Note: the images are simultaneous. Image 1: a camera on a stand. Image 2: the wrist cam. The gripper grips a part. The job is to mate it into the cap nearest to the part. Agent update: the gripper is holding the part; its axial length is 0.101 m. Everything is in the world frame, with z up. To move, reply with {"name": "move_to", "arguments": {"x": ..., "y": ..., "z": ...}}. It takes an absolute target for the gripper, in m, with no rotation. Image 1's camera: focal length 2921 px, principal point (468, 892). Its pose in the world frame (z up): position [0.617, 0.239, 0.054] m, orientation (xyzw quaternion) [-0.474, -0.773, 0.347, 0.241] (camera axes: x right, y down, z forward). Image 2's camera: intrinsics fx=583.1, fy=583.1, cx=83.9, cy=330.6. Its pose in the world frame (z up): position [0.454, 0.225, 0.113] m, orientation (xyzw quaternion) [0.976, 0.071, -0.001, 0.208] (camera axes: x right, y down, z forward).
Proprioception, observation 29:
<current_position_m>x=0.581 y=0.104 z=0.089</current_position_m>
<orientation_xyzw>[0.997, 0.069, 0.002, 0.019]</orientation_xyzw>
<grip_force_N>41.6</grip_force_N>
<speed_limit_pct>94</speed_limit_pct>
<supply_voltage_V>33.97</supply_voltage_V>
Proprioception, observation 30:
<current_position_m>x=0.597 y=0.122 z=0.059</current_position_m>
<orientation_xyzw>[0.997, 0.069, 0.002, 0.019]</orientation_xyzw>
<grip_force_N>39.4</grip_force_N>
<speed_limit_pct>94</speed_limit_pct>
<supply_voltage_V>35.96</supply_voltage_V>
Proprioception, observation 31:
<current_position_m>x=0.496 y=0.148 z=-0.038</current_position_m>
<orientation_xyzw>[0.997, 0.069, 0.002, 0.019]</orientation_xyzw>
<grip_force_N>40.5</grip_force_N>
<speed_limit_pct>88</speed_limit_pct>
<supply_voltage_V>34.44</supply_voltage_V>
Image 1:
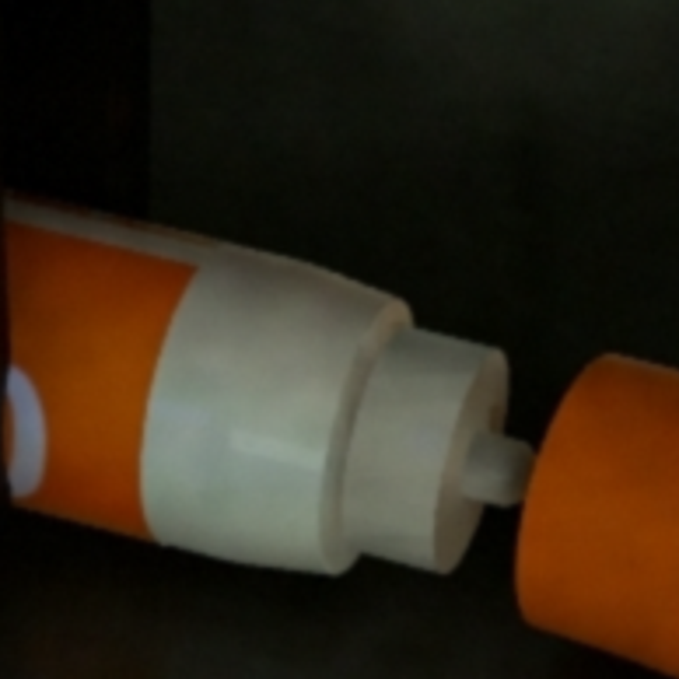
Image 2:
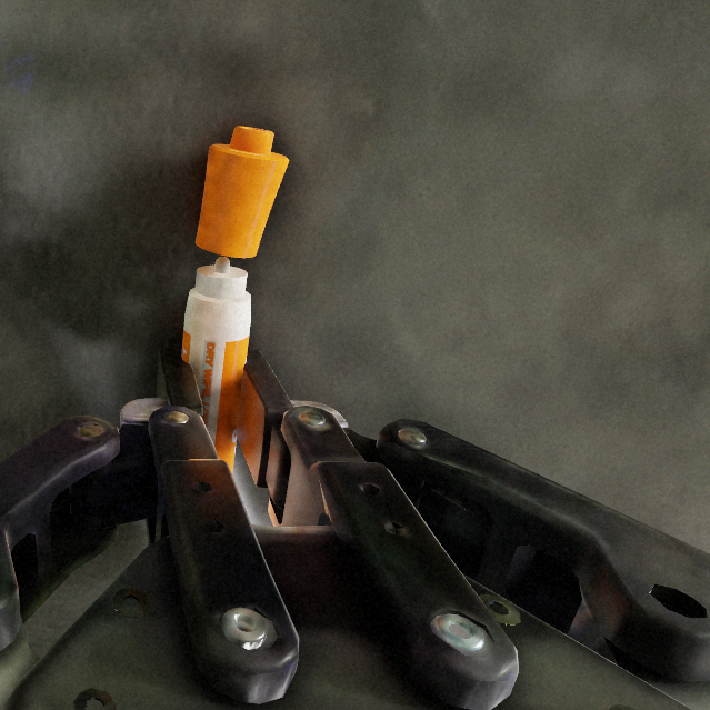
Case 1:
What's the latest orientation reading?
[0.997, 0.069, 0.002, 0.019]
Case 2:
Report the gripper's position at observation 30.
x=0.597 y=0.122 z=0.059
